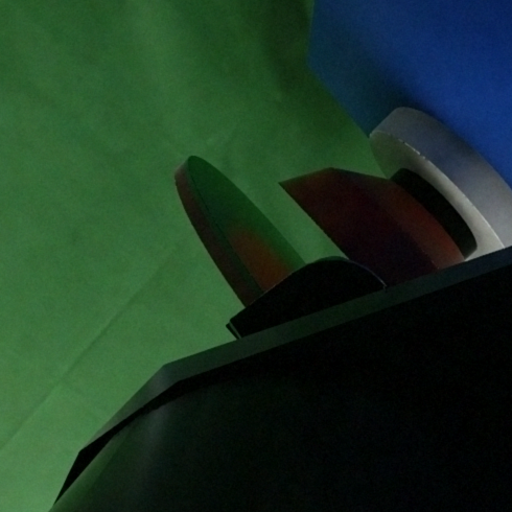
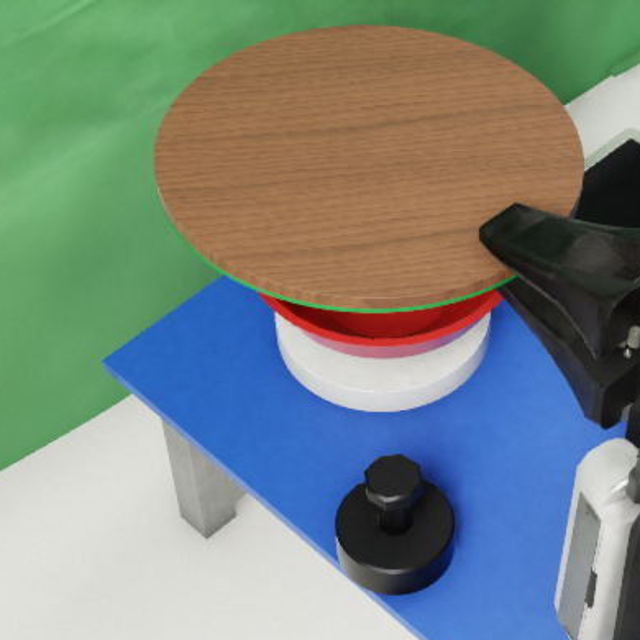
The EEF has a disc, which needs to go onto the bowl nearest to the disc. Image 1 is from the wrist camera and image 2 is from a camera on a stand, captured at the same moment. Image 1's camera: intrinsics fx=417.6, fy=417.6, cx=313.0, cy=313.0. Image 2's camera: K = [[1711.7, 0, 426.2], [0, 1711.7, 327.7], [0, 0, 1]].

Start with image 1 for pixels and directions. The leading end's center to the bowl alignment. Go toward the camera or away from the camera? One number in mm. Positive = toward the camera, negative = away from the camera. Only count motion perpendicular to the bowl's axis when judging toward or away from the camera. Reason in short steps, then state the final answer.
Image 1: leading end at [312, 296], bowl at [365, 276]
Image 2: leading end at [369, 164], bowl at [384, 237]
Let g be the gap along the axis, d the offset away from image 1's camera, and s the offset downward in image 1
s ≈ -9.6 mm
In image 1 it looks 23.9 mm out along the axis: 1.0 g = 23.9
In image 2 it looks -4.4 mm across the axis (right is positive): -0.84 d - 0.55 s = -4.4
Solving: g = 23.9 mm, d = 11.5 mm
Answer: 11.5

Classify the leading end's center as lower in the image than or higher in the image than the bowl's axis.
higher

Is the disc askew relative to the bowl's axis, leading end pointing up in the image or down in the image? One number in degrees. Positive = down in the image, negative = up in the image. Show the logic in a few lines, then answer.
Leading end at [312, 296]
10 mm back along its center line: [295, 309]
If it were straight, that would be at [296, 311]
The difference has a component of 2.0 px up in the image
At about 2.14 px/mm, that's 2.0 / 2.14 = 0.9 mm
Its tail end leans asin(0.9 / 10) = 5° that way, so its leading end points down in the image
Answer: 5
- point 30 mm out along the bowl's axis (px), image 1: [314, 323]
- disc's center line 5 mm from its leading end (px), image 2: [370, 153]
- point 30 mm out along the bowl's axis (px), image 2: [382, 179]
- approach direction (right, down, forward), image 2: [0.00, 0.65, 0.76]
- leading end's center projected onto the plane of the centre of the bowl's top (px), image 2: [371, 210]
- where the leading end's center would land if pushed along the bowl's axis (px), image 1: [350, 260]

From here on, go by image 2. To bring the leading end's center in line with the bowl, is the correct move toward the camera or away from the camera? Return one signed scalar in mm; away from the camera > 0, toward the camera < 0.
-14.4

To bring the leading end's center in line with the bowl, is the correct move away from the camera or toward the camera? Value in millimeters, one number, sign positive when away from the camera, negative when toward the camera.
-14.4

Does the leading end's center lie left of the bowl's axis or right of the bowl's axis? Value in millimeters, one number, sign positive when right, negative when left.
-4.4

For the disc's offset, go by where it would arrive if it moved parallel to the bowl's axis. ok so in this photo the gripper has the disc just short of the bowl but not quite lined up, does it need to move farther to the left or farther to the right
farther to the right
